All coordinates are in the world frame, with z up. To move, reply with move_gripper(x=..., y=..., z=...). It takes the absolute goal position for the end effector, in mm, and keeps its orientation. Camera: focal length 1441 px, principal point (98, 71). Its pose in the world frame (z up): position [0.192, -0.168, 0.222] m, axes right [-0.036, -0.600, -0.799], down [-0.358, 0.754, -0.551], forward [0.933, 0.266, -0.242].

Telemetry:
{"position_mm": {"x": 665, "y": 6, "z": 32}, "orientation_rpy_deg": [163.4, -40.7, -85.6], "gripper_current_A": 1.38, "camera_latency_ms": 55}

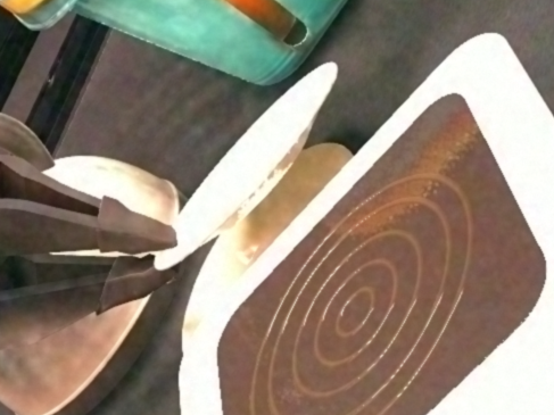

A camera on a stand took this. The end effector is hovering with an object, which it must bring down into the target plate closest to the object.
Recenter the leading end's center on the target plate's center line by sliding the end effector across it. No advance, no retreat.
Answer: move_gripper(x=657, y=27, z=32)

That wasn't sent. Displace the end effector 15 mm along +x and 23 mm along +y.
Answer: move_gripper(x=680, y=29, z=32)
